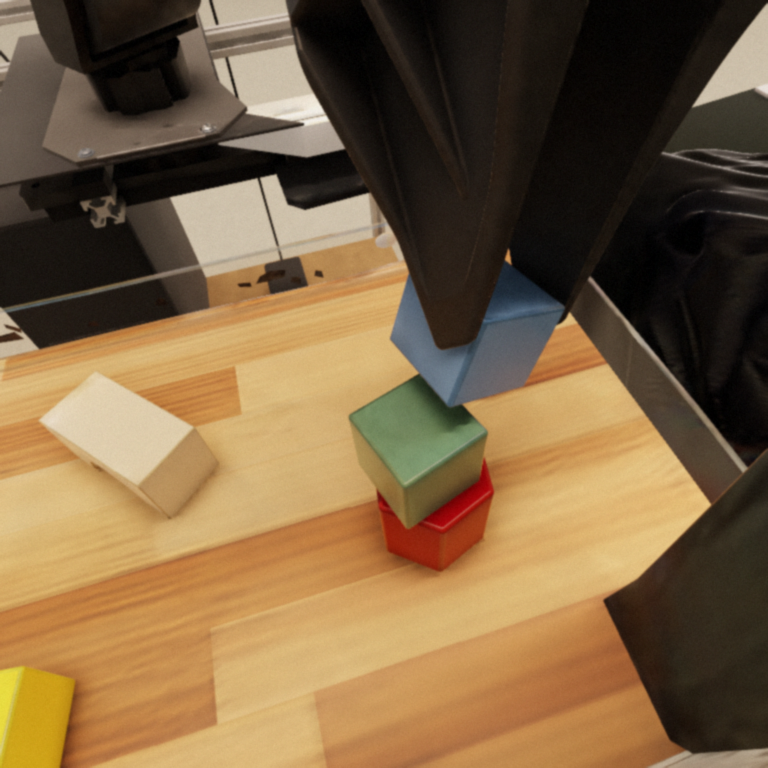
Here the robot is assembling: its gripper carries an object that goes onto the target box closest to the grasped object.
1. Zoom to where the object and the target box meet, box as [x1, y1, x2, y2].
[270, 210, 590, 530]
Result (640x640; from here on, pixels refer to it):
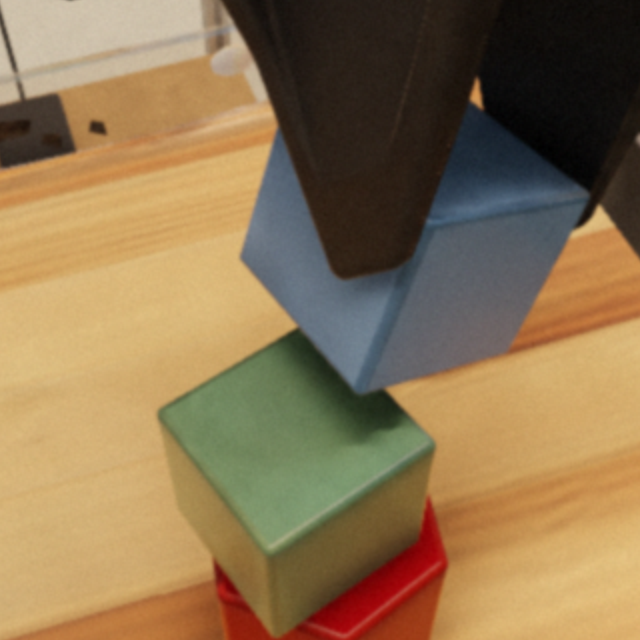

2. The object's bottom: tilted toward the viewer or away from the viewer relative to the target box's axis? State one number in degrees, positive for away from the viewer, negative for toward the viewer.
-14

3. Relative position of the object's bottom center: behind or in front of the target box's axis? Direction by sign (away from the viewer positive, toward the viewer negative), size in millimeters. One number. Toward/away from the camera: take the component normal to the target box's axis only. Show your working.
Bottom at (371, 307), target box at (293, 425)
Gap along the axis ≈ 6.7 mm
Pushed straight on, it lands at (369, 335)
Its miss has a component of 91.3 px away from the viewer
Scale that way ≈ 5.61 px/mm
Offset = 91.3 / 5.61 = 16.3 mm
So: 16.3

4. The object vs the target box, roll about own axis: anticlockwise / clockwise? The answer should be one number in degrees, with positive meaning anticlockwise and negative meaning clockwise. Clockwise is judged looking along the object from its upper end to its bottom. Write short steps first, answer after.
Across its bottom, its midline runs from (312, 245) to (437, 376)
Matched to the target box, that would run from (307, 246) to (442, 375)
So it's rolled about 4° clockwise
So: -4

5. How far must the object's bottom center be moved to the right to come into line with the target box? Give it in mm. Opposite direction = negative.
-10.6

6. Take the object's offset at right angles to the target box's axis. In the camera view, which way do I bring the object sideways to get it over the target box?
To the left

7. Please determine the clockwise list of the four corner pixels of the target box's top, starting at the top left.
(151, 408), (314, 312), (441, 442), (268, 557)

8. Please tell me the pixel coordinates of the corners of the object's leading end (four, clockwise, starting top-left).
(235, 259), (383, 233), (510, 356), (355, 399)

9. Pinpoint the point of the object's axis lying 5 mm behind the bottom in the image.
(382, 280)

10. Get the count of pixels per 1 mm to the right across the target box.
7.1

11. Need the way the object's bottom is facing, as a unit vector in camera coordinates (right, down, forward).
[-0.22, 0.74, 0.63]

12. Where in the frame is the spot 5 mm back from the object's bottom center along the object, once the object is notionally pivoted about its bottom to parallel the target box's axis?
(372, 284)

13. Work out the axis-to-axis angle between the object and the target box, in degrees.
21 degrees
